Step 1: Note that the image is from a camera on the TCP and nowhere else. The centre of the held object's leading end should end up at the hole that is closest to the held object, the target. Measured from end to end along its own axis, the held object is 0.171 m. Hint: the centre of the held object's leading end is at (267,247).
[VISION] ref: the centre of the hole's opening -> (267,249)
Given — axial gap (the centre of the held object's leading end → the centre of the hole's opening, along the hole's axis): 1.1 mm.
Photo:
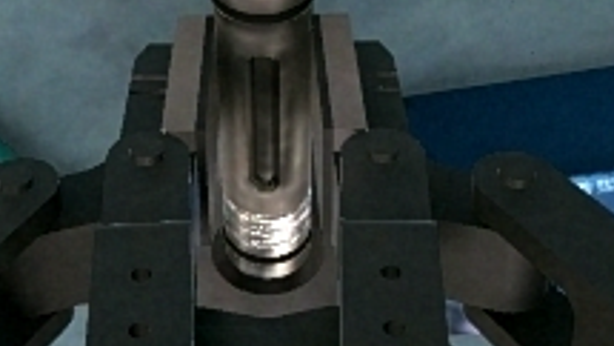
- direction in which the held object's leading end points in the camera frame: [0.03, 0.80, 0.60]
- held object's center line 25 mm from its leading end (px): (266,164)
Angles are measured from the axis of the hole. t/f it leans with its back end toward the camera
true
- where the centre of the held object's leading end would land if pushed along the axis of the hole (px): (268,251)
